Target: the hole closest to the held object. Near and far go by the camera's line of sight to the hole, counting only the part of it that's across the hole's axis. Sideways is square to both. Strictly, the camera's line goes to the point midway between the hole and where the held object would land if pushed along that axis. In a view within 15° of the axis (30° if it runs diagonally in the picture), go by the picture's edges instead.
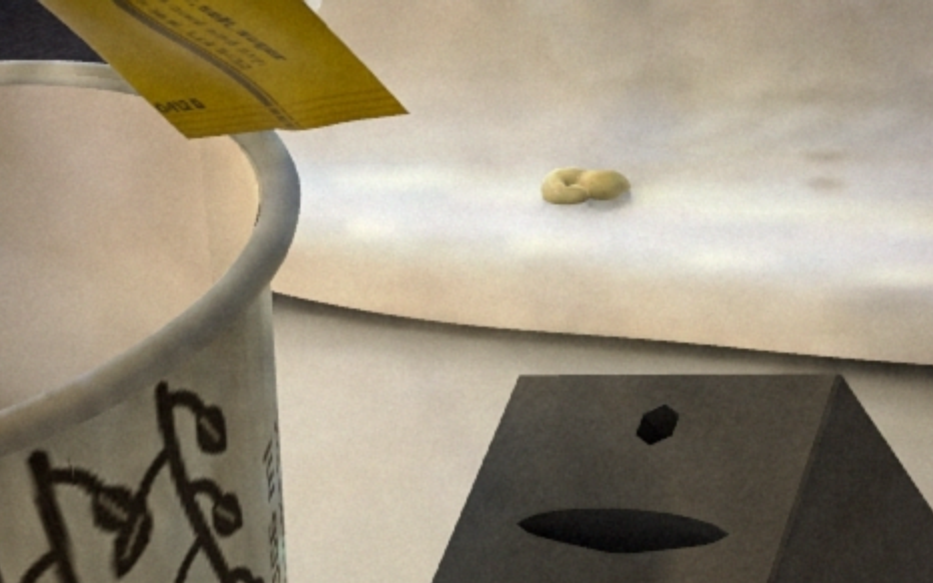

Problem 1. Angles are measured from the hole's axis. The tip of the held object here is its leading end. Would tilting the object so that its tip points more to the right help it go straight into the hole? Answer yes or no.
no
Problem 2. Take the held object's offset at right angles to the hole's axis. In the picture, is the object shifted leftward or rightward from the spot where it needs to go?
It's shifted rightward.
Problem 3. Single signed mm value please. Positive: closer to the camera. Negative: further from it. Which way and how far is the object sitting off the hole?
-2.8
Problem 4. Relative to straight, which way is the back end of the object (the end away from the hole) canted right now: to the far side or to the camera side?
Camera side
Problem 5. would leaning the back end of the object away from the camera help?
yes
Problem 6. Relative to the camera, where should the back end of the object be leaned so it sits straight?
Away from the camera
